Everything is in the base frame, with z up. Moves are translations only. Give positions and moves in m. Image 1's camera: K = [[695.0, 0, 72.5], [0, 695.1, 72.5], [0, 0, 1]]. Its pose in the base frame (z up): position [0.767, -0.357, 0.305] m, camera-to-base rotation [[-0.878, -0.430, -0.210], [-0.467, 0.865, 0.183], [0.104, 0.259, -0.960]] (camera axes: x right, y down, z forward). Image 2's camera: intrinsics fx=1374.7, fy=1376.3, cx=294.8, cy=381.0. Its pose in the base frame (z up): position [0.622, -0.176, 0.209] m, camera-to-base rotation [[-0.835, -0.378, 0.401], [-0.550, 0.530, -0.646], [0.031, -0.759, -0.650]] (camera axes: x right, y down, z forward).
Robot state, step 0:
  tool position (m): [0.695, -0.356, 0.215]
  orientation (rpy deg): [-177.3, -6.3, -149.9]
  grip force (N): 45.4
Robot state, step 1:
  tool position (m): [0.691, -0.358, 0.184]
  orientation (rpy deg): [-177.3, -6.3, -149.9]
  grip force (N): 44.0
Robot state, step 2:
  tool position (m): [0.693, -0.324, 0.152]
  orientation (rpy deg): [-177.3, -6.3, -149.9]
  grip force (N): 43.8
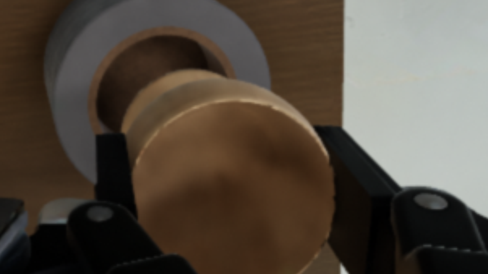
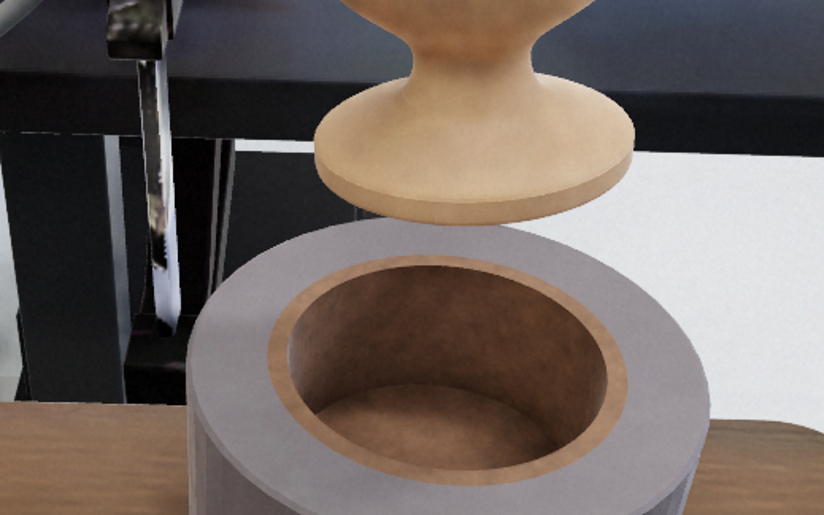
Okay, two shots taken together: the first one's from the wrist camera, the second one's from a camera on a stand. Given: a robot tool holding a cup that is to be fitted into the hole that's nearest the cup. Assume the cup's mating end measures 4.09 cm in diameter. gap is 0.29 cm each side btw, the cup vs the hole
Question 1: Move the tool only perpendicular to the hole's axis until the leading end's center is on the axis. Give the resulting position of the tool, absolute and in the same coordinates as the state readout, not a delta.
[0.693, -0.324, 0.152]
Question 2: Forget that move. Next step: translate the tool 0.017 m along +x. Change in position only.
[0.017, 0.000, 0.000]
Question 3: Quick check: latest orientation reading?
[-177.3, -6.3, -149.9]
